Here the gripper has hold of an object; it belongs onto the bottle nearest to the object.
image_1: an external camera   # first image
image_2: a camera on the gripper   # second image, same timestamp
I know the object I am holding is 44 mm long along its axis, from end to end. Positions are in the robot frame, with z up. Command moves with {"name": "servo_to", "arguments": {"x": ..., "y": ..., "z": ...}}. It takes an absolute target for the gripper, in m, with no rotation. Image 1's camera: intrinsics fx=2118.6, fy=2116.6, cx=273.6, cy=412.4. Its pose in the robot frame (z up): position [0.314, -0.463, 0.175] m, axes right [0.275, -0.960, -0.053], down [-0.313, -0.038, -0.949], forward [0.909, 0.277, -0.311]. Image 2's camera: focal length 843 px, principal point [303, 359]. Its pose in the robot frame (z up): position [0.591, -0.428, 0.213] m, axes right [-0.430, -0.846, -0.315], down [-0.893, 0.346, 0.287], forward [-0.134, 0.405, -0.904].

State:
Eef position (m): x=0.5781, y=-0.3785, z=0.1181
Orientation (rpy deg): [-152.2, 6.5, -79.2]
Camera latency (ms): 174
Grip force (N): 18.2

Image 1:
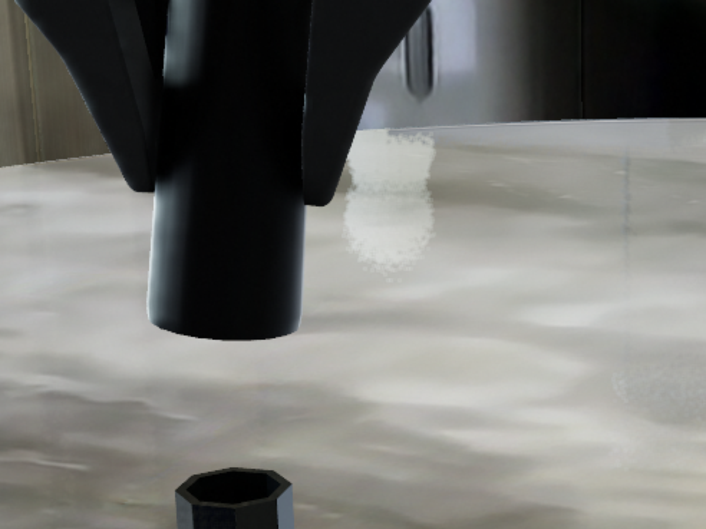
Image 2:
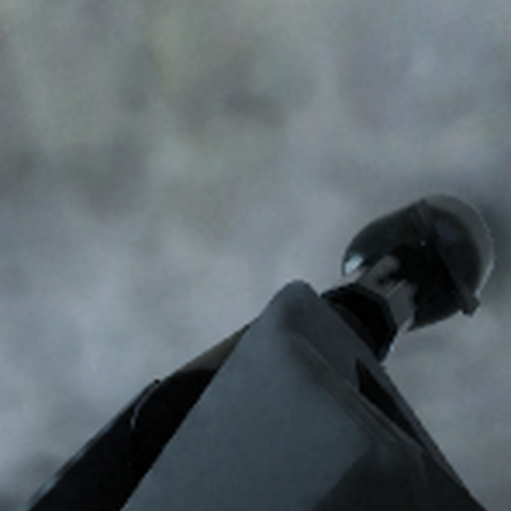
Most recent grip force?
18.2 N
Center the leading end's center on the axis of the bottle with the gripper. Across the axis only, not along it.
{"name": "servo_to", "arguments": {"x": 0.5778, "y": -0.3784, "z": 0.1181}}
